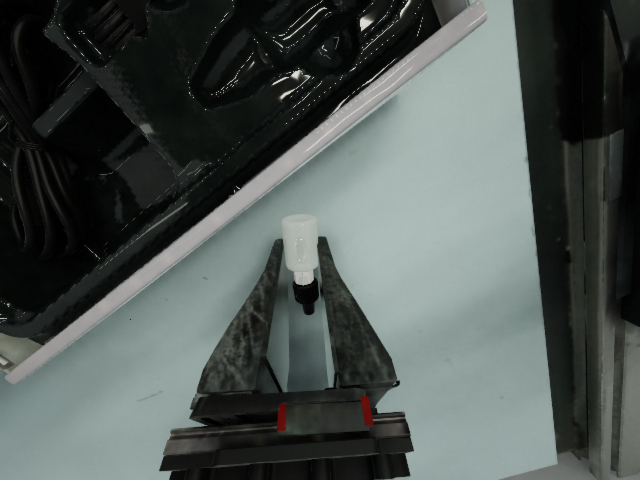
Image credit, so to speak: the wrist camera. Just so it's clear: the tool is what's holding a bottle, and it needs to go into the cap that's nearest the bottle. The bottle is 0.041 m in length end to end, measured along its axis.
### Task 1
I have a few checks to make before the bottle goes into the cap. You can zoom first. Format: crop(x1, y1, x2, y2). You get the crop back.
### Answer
crop(260, 200, 360, 300)
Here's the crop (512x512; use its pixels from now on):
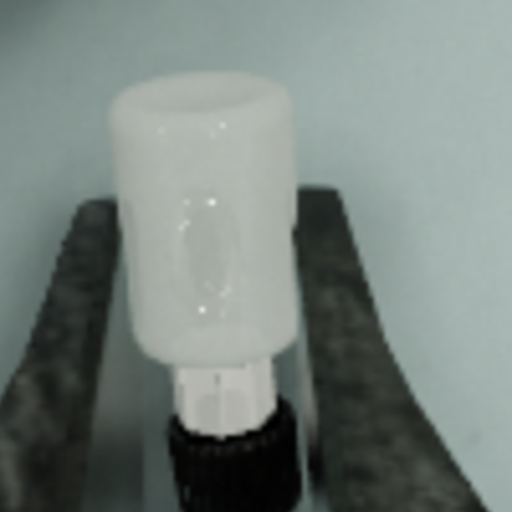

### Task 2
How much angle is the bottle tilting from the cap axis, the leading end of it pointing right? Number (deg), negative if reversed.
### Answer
-3

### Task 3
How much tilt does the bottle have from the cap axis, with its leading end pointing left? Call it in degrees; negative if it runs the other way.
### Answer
3

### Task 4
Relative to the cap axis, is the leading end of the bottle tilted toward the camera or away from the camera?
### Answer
Away

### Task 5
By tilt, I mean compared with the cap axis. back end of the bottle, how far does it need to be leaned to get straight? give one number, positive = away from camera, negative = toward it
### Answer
+4°
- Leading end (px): x=225, y=409
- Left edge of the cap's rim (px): x=174, y=425
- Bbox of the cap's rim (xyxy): [175, 390, 284, 445]
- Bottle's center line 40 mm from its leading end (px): x=199, y=99
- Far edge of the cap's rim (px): x=226, y=391
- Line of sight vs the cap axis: 62 degrees
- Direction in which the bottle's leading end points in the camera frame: [0.05, 0.93, 0.37]
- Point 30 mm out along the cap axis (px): x=197, y=187
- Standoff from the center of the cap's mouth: 1.0 mm
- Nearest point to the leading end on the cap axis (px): x=228, y=409
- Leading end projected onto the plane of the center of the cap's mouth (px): x=226, y=416
